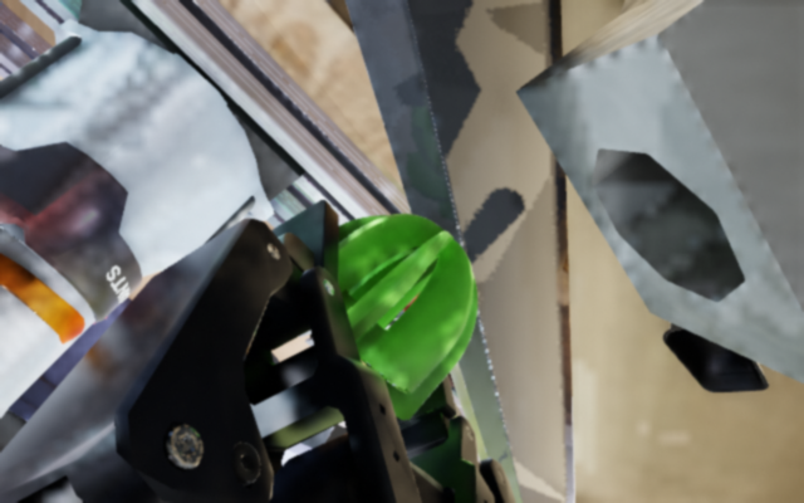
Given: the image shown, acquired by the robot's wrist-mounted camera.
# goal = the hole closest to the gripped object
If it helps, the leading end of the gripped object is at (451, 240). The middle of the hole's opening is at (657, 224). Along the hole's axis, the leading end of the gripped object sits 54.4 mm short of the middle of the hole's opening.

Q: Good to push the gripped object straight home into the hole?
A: Not yet. Swing the gripped object's back end 9° up in the image and 11° away from the camera, pivoting on its leading end. Move the gripped object 35.1 mm down in the image and 3.5 mm towards the camera. Then push it straight in.

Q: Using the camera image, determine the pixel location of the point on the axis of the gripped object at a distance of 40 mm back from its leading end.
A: (363, 325)

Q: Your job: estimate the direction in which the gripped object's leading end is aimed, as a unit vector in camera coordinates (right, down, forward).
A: [0.71, -0.67, 0.22]

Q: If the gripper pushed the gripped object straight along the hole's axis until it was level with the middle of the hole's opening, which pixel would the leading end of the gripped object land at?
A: (583, 143)

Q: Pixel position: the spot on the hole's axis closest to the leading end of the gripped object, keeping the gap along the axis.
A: (518, 327)

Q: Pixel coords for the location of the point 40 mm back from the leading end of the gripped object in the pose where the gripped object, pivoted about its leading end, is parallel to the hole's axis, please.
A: (353, 311)
